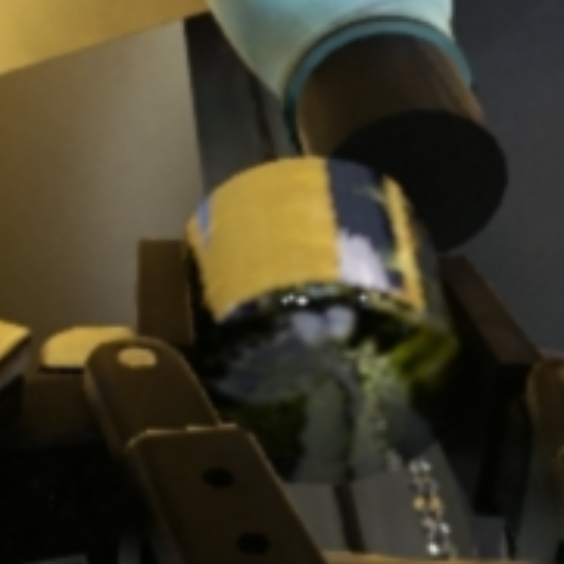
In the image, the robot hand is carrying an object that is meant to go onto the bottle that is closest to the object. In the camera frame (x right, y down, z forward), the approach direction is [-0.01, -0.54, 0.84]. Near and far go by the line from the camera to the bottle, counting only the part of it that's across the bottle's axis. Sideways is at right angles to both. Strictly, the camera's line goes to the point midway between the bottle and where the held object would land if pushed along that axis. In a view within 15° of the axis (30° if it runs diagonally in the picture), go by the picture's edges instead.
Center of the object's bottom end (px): (303, 255)
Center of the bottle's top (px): (412, 190)
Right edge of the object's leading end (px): (427, 226)
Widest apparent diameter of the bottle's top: 194 px
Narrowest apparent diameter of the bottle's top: 149 px
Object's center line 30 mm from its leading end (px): (321, 401)
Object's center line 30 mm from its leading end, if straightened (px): (336, 396)
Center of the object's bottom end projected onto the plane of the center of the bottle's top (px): (285, 176)
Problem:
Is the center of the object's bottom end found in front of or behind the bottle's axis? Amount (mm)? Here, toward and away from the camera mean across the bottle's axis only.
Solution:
In front, 10.7 mm
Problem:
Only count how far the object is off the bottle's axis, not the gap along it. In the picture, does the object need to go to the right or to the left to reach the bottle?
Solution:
It needs to go to the right.
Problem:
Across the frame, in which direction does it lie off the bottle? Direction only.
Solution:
left
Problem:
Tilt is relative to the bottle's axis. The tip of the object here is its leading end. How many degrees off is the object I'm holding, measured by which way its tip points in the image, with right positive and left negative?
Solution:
4°
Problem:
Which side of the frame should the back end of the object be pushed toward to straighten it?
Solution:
Right
